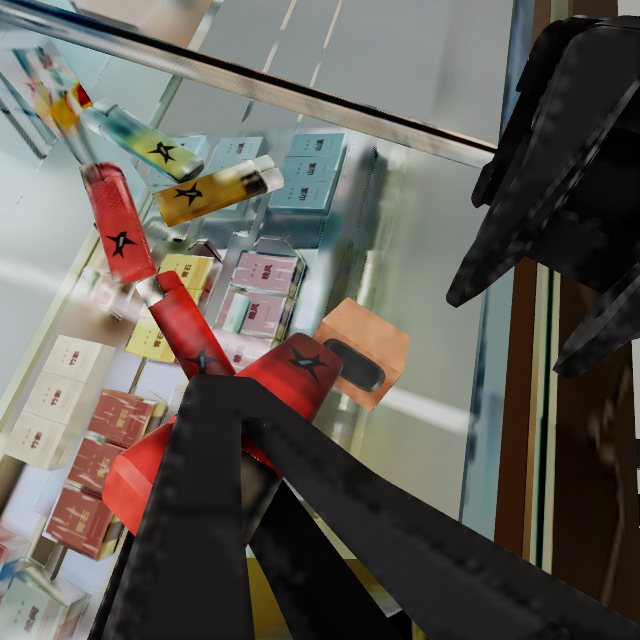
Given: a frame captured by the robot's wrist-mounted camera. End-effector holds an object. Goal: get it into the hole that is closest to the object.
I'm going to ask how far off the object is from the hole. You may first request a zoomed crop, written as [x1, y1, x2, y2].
[250, 270, 440, 460]
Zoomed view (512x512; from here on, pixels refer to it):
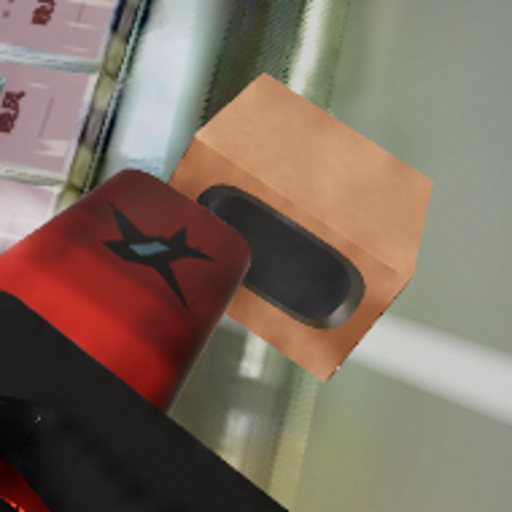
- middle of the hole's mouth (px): (272, 257)
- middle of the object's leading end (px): (179, 225)
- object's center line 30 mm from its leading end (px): (104, 307)
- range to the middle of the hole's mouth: 13.2 cm
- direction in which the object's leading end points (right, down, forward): [0.26, -0.20, 0.94]
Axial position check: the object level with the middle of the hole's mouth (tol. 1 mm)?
no
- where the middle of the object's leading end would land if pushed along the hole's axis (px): (212, 187)
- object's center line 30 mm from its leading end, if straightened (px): (83, 334)
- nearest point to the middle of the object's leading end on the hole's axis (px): (246, 302)
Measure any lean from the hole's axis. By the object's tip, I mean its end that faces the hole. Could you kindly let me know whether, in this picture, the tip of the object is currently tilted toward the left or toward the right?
The tip is tilted toward the left.
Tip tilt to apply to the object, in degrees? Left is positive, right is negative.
-5°
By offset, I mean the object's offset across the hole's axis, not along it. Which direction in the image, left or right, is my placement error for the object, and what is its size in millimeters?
Left, 10.4 mm
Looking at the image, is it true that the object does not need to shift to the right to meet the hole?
No
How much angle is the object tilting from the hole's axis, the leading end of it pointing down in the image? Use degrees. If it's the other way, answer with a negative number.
+7
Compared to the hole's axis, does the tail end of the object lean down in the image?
no
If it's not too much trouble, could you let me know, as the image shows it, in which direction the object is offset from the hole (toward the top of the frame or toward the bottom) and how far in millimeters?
Toward the top of the frame, 10.6 mm
